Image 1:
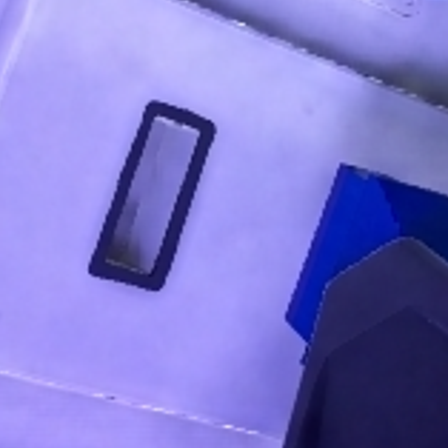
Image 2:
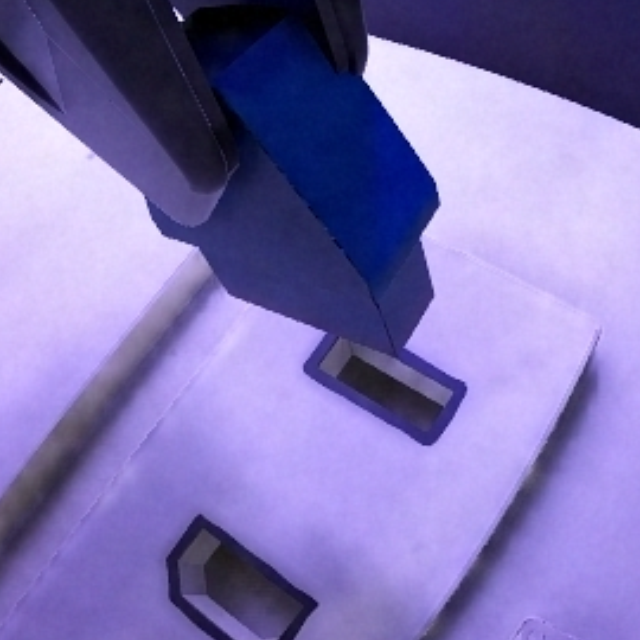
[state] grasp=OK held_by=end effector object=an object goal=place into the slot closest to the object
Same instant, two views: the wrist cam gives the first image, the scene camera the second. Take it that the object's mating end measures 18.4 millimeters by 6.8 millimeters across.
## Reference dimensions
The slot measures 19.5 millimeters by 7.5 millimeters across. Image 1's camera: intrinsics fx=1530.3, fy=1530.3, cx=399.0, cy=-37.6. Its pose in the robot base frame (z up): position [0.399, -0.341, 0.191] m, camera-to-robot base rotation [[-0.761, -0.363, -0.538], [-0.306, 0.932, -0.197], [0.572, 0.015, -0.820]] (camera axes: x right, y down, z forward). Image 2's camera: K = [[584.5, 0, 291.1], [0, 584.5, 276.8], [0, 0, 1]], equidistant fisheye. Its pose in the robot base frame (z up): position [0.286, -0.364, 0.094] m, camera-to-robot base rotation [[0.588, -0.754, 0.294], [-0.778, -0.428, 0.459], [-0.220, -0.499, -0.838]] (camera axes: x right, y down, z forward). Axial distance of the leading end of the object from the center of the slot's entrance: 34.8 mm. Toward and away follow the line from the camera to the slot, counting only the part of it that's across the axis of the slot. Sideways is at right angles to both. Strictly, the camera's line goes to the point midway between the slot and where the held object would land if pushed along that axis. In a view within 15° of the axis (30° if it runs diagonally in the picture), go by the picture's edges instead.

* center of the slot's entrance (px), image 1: [154, 195]
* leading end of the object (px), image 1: [338, 247]
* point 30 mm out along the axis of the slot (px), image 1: [274, 233]
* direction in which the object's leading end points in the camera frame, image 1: [-0.43, -0.17, 0.89]
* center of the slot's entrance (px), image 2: [384, 378]
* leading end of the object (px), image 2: [325, 295]
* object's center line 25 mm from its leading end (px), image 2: [207, 43]
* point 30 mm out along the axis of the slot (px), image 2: [359, 272]
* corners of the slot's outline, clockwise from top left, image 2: [344, 327], [455, 390], [427, 434], [315, 366]
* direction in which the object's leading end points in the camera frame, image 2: [0.32, 0.64, 0.70]
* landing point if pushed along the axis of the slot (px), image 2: [367, 411]
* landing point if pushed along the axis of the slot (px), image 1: [192, 202]
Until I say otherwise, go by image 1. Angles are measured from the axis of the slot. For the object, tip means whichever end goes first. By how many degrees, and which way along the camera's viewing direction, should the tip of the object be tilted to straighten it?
5° toward the camera
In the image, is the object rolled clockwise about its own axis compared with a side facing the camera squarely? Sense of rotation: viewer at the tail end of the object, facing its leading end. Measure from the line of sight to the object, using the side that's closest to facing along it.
no
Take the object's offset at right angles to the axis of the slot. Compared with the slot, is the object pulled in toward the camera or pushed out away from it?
Pushed out
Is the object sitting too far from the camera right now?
Yes
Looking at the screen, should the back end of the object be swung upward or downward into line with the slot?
upward
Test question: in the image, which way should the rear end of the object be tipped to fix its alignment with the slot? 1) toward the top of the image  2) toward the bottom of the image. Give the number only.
1
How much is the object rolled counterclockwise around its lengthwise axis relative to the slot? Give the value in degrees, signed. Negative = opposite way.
+5
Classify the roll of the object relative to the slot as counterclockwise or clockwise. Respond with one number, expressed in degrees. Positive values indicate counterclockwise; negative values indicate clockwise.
+5
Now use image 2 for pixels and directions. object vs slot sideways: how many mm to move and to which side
3.6 mm, right
